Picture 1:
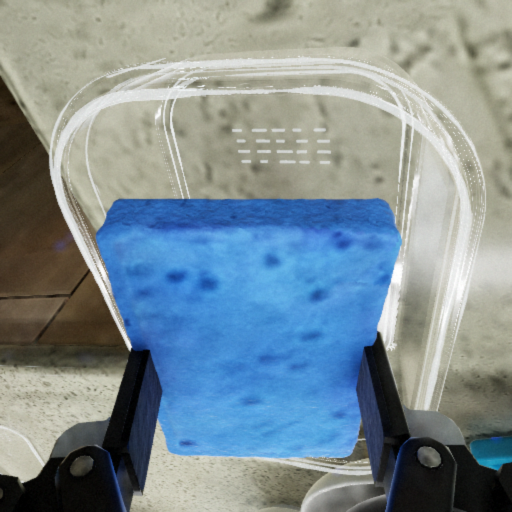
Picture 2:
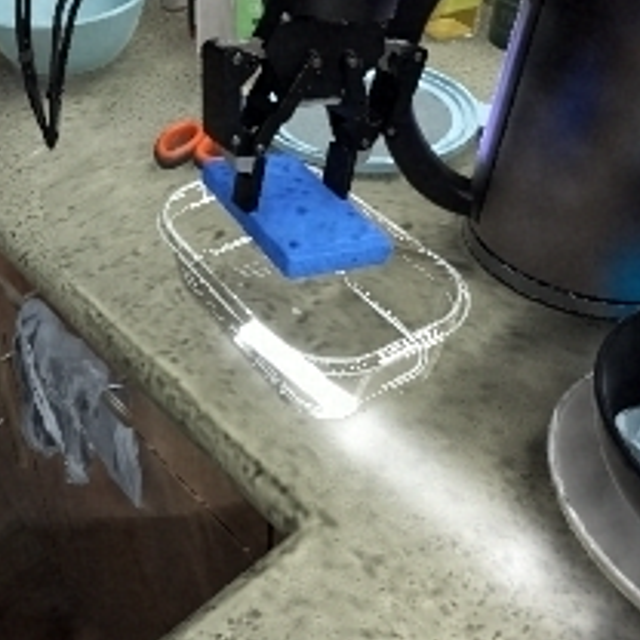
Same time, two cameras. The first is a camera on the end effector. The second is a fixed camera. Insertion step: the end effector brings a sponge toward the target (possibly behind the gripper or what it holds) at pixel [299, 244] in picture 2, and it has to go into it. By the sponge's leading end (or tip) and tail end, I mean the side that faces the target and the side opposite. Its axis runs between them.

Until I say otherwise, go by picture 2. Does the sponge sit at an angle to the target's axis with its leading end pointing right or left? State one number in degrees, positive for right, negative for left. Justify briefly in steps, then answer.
Leading end at (287, 219)
10 mm back along its center line: (291, 205)
If it were straight, that would be at (288, 206)
The difference has a component of 2.9 px right
At about 1.65 px/mm, that's 2.9 / 1.65 = 1.8 mm
Its tail end leans asin(1.8 / 10) = 10° that way, so its leading end points left
Answer: -10
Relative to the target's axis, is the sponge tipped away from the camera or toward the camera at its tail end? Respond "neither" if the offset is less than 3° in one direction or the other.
Away
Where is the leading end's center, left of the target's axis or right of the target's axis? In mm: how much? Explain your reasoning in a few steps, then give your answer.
Leading end at (287, 219), target at (299, 244)
Gap along the axis ≈ 9.8 mm
Pushed straight in, it lands at (287, 231)
Its miss has a component of 12.4 px left
Scale that way ≈ 1.64 px/mm
Offset = 12.4 / 1.64 = 7.6 mm
Answer: Left, 7.6 mm
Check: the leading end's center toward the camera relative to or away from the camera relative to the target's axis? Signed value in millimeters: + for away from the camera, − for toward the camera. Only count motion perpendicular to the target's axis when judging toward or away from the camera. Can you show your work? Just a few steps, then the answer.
Picture 2: leading end at (287, 219), target at (299, 244)
Picture 1: leading end at (256, 337), target at (263, 342)
Let g be the gap along the axis, d the offset away from picture 2's camera, and s the offset to the right in picture 2
s ≈ -7.6 mm
In picture 2 it looks 15.7 mm out along the axis: 0.78 g + 0.63 d + 0.01 s = 15.7
In picture 1 it looks -0.8 mm out along the axis: 0.8 g - 0.55 d + 0.22 s = -0.8
Solving: g = 9.9 mm, d = 12.8 mm
Answer: 12.8
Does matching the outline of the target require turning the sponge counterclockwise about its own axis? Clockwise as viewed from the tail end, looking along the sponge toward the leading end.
Yes
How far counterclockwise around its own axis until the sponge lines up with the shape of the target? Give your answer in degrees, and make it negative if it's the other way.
5
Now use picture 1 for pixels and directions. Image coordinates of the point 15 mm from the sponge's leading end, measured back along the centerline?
(255, 376)
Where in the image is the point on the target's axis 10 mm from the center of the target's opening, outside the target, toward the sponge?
(256, 364)
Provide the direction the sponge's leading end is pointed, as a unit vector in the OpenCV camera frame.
[0.03, -0.66, 0.75]
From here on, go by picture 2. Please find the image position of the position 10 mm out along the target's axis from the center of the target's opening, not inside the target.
(299, 232)
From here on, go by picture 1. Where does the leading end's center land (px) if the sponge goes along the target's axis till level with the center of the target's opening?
(263, 315)
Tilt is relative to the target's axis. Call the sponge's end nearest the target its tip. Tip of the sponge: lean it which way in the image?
Right
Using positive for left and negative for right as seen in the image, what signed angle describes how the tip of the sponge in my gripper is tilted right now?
12°
